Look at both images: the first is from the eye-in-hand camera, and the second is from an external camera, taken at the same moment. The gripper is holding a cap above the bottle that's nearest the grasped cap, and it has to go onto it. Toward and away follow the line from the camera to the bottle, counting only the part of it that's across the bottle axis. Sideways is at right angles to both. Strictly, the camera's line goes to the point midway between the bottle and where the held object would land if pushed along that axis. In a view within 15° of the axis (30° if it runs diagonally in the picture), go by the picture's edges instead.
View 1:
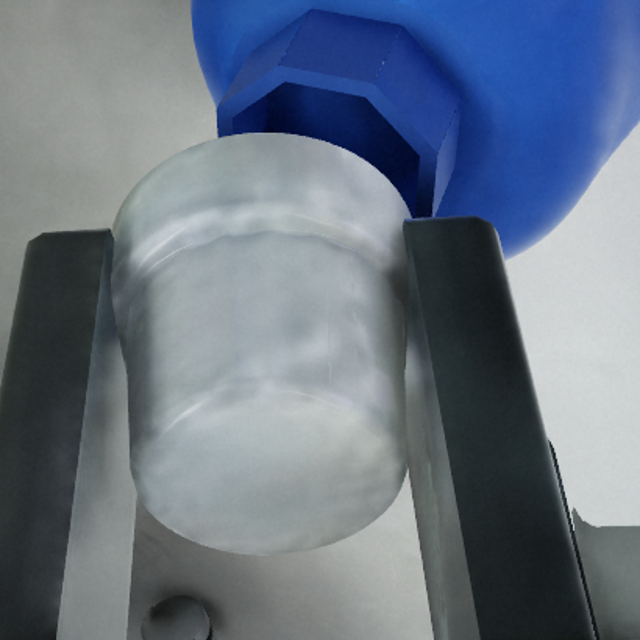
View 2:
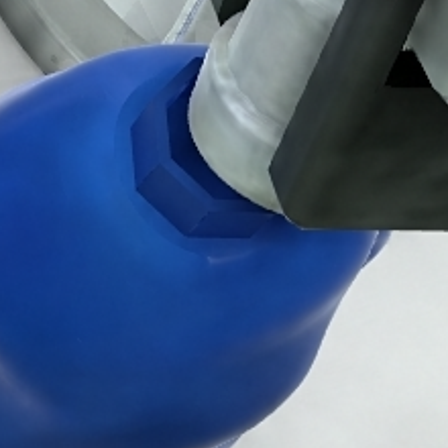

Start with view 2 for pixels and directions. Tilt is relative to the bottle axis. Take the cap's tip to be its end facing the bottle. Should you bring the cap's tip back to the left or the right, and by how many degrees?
The left, 15°

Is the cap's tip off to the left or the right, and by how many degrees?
The right, 15°

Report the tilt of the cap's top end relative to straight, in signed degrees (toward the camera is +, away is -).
-16°

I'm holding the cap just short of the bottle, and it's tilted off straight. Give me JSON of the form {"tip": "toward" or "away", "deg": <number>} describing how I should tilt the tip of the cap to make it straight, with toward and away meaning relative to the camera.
{"tip": "away", "deg": 16}
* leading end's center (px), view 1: x=262, y=251
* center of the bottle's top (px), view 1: x=322, y=168
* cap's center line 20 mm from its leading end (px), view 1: x=270, y=442
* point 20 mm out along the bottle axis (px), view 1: x=234, y=337
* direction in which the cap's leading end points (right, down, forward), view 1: [-0.02, -0.73, 0.69]
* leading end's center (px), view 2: x=297, y=139
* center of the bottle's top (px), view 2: x=235, y=134
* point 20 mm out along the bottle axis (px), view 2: x=304, y=57
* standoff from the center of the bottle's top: 6 mm
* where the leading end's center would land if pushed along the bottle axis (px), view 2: x=276, y=161
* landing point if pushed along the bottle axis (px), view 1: x=288, y=203

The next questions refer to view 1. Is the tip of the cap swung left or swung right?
It's swung left.
